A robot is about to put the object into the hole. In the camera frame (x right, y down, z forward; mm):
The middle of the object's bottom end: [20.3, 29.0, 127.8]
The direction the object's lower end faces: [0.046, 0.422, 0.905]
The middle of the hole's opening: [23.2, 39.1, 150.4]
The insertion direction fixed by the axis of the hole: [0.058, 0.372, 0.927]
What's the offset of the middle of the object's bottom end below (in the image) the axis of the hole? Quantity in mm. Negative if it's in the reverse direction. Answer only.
-1.0
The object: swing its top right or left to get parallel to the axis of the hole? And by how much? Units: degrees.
left, 0.7°
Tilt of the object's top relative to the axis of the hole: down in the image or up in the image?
up
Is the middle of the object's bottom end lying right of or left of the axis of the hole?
left
